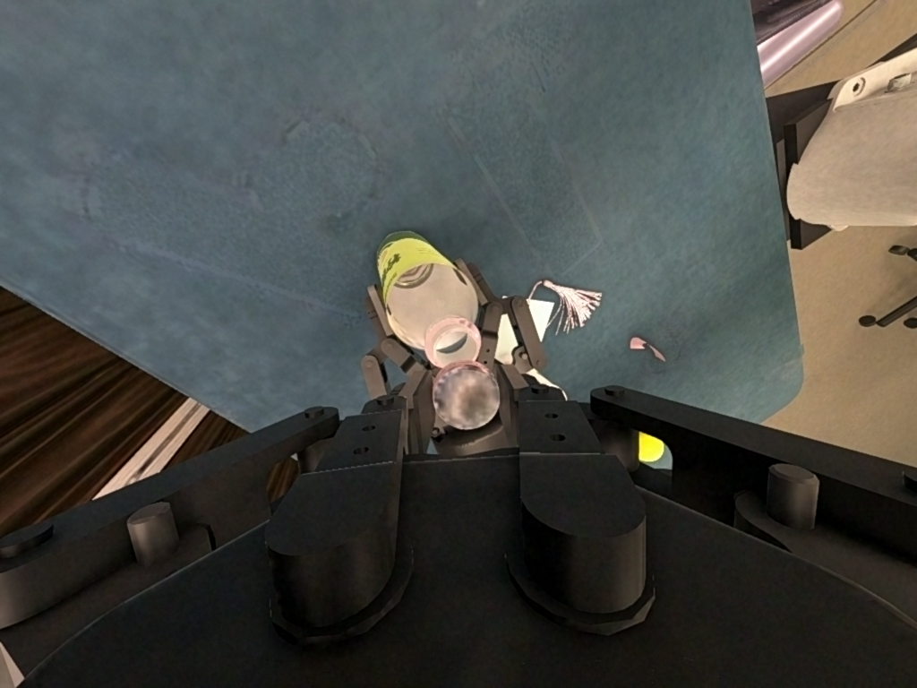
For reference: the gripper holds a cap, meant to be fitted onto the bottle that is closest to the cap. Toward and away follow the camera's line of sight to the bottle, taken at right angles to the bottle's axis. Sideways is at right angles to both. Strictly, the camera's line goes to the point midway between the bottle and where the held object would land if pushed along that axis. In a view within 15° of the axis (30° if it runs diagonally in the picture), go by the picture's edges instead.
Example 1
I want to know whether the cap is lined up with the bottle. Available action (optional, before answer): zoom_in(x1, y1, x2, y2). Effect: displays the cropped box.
zoom_in(360, 290, 540, 470)
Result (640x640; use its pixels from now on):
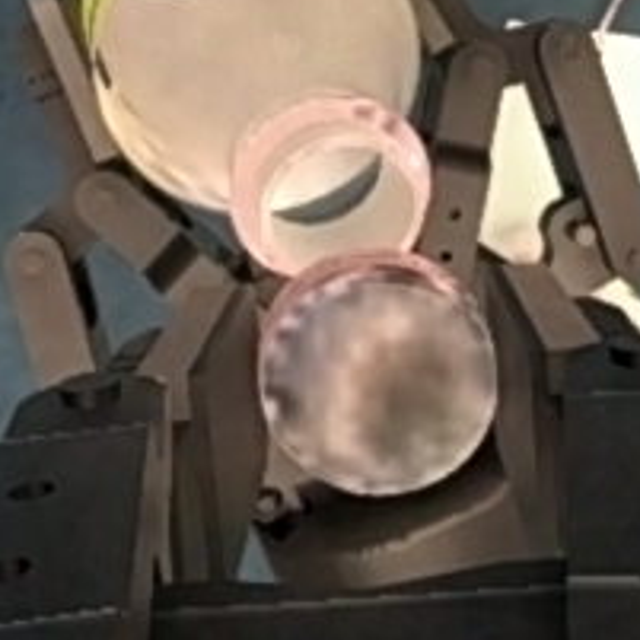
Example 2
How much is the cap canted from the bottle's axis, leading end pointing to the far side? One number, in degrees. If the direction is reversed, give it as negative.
+19
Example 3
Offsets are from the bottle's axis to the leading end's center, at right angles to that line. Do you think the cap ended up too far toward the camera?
No
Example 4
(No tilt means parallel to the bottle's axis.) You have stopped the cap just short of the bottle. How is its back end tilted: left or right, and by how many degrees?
Left, 7°
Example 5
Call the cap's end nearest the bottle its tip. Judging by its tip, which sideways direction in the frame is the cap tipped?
Right
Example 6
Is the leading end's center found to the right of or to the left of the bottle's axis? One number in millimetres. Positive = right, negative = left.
-3.9
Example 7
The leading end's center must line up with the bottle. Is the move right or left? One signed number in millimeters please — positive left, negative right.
-3.9
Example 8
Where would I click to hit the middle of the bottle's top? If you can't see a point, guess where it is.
(343, 214)
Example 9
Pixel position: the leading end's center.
(374, 360)
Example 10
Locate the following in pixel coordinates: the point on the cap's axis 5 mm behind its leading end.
(374, 373)
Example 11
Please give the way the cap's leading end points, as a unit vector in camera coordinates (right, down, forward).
[0.02, -0.17, 0.98]
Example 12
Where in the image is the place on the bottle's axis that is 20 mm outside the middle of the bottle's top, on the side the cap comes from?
(374, 281)
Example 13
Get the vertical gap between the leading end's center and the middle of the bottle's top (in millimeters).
33.1 mm
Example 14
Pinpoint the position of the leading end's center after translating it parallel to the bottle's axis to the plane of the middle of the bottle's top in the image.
(323, 235)
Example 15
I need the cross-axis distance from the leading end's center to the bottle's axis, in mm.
4.3 mm
